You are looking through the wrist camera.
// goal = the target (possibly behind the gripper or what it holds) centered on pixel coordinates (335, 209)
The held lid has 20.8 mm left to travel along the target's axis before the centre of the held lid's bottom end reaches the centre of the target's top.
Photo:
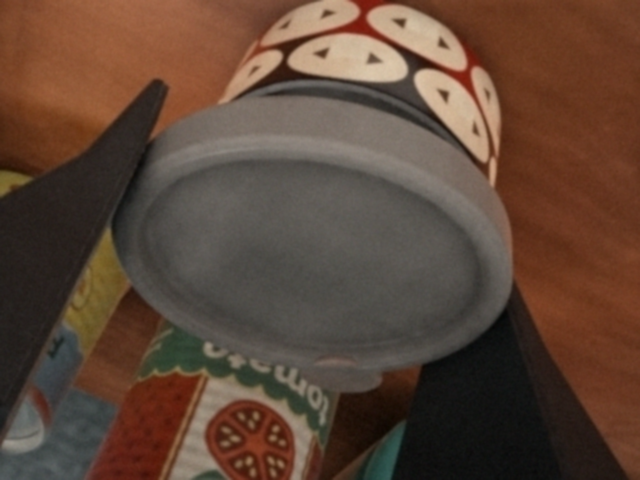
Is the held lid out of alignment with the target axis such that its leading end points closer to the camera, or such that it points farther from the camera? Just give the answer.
Closer

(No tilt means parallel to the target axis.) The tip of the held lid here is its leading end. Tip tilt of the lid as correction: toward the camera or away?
As correction, the tip should be tilted 6° away from the camera.
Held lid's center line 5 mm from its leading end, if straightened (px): [307, 258]
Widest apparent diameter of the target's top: 306 px
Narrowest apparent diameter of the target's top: 220 px
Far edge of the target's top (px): [305, 298]
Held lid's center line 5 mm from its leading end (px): [310, 261]

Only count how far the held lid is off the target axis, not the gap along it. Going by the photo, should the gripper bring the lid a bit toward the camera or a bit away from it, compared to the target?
A bit away from the camera, 12 mm.

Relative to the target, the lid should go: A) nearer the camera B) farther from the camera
B
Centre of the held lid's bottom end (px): [314, 238]

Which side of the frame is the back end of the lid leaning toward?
Right

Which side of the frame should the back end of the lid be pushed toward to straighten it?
Left
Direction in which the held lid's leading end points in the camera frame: [0.13, -0.79, 0.59]
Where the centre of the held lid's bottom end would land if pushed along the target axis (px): [339, 163]
